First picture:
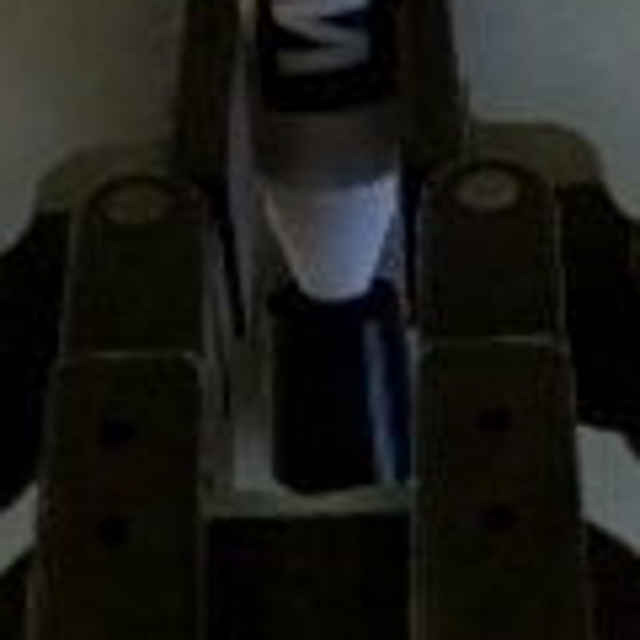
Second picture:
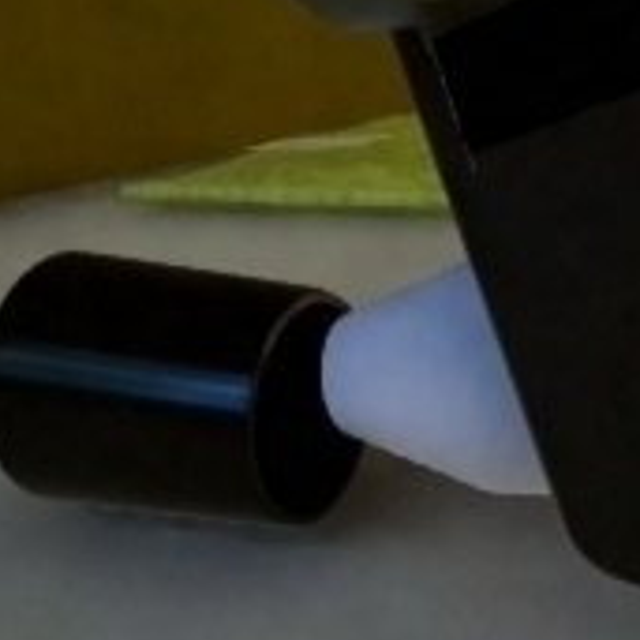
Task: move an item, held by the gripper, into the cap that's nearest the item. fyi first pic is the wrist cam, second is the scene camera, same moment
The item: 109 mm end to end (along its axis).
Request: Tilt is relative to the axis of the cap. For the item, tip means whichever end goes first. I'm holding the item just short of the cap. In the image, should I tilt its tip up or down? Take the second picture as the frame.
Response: Up
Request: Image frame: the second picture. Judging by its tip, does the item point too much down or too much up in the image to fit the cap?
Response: down
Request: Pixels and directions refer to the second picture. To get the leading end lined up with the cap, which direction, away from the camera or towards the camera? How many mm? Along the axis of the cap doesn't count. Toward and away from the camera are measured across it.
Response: away, 1.7 mm
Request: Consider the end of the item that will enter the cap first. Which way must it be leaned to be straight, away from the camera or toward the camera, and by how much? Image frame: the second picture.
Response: Toward the camera, 3.4°
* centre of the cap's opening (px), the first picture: (333,298)
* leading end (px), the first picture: (335,281)
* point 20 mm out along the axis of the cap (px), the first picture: (321,141)
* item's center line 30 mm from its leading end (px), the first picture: (320,46)
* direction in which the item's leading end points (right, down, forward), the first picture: [0.03, 0.93, 0.37]
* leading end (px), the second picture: (355,373)
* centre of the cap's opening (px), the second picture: (314,409)
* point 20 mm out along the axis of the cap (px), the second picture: (606,449)
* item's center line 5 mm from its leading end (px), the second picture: (423,372)
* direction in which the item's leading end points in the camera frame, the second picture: [-0.79, 0.00, 0.62]
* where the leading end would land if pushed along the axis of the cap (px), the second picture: (306,368)
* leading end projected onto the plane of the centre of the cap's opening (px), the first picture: (337,310)
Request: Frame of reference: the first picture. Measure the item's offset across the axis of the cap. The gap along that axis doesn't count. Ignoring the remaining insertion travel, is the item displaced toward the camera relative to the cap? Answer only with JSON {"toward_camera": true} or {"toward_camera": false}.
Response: {"toward_camera": true}
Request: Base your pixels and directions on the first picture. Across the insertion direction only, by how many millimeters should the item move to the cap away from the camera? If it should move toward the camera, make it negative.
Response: +3.2 mm
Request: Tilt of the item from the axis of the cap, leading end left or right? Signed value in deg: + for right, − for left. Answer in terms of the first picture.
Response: -0.5
